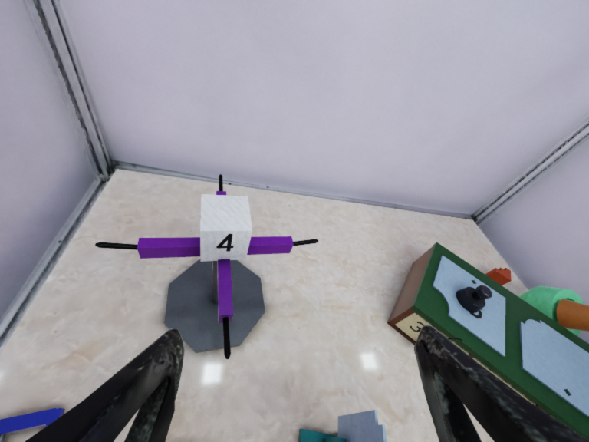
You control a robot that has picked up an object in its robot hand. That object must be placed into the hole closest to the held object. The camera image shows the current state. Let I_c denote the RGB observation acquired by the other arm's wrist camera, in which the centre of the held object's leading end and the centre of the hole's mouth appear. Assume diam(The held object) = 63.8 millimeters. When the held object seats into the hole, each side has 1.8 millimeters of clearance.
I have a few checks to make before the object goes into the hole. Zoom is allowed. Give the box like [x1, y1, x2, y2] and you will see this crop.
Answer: [489, 270, 589, 370]
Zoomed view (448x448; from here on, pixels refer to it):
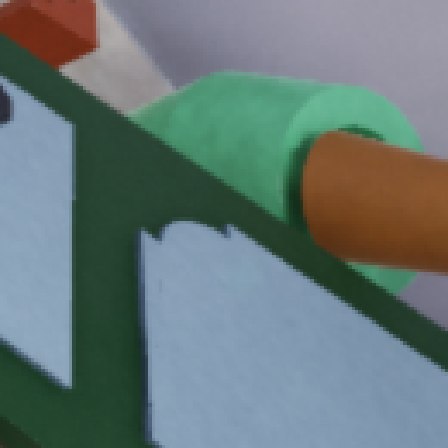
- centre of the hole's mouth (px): (359, 193)
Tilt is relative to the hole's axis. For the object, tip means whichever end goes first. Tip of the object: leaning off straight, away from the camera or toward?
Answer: Toward
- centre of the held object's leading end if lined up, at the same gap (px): (371, 196)
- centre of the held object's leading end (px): (338, 195)
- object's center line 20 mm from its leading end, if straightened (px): (392, 206)
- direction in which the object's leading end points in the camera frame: [-0.34, 0.09, 0.94]
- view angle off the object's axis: 68°
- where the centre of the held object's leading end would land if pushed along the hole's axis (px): (326, 193)
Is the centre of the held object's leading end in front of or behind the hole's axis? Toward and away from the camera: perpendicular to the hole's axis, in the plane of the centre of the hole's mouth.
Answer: in front
